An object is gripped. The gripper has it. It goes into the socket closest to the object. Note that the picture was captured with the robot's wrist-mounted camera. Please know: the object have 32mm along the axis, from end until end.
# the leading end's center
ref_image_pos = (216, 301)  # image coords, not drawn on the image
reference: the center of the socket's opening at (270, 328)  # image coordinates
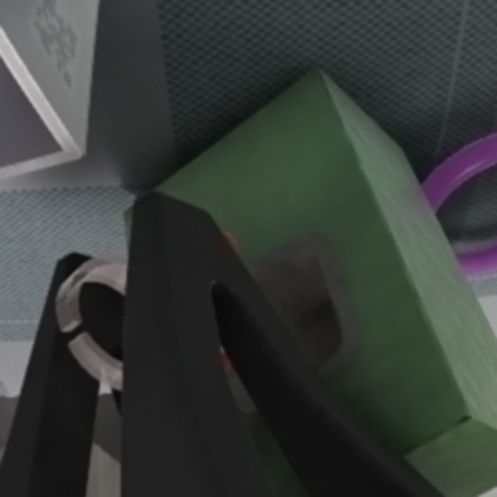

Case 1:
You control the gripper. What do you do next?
Swing the object's rear end 26° toward the top of the picture and 16° to the far side, pivoting on its leading end. Then push it straight in.

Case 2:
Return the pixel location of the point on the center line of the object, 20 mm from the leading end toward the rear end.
(132, 320)

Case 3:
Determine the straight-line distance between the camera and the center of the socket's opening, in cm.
14.0 cm

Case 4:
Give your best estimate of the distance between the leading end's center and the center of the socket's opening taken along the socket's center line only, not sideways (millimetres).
12.6

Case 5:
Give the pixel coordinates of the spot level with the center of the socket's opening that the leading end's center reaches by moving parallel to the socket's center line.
(263, 326)
